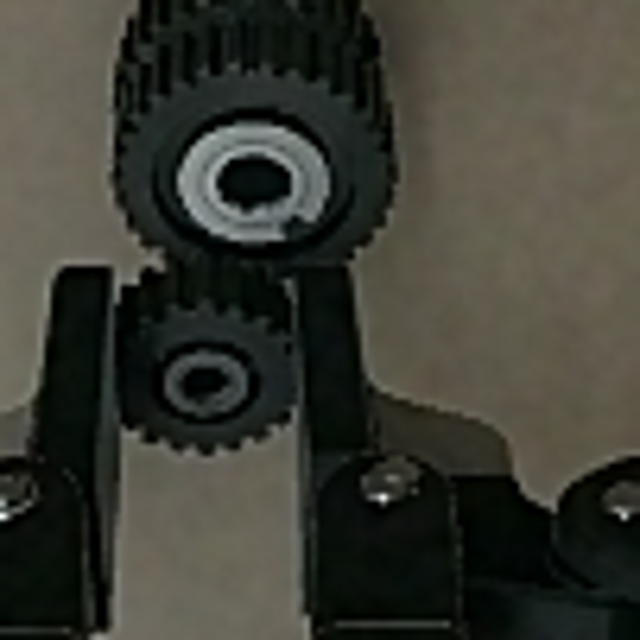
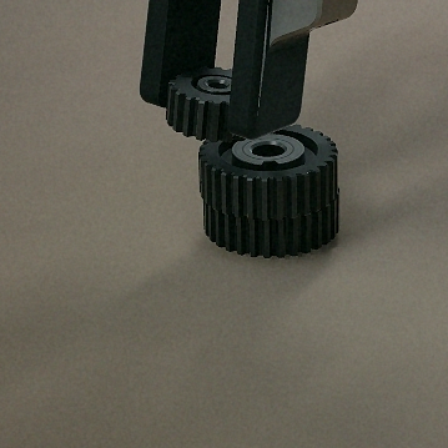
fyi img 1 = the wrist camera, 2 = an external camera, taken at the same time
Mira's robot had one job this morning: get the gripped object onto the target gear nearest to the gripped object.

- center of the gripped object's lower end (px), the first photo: [202, 330]
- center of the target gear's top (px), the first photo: [253, 184]
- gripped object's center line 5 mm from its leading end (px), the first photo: [204, 357]
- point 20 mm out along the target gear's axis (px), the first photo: [250, 298]
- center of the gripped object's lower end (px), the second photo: [214, 123]
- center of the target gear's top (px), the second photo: [268, 148]
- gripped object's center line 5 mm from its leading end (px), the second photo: [216, 103]
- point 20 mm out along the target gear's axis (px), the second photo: [267, 69]
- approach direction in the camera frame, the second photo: [0.00, 0.88, 0.48]
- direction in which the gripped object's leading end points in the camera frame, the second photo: [-0.10, 0.88, 0.46]
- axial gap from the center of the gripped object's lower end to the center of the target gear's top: 10.1 mm
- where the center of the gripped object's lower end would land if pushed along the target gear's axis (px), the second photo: [215, 163]
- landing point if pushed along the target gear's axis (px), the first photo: [206, 273]
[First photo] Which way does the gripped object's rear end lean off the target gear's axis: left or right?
right
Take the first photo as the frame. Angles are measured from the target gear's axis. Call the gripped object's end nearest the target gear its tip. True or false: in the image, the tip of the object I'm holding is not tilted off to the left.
False
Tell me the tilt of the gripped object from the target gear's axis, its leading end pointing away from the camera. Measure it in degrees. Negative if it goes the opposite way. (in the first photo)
4
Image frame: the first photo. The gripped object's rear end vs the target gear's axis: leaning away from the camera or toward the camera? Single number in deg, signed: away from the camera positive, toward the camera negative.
-4
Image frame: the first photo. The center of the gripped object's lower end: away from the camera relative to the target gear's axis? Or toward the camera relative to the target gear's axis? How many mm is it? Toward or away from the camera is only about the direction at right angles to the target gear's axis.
away, 13.6 mm
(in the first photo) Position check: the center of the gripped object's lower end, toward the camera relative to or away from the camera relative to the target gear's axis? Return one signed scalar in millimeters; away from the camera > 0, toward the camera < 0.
13.6
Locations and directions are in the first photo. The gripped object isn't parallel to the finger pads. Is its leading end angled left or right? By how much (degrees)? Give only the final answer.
left, 2°
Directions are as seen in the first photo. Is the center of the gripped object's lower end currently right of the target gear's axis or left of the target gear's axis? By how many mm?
left, 5.0 mm
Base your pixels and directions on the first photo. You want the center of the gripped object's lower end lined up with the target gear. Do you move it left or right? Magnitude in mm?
right, 5.0 mm
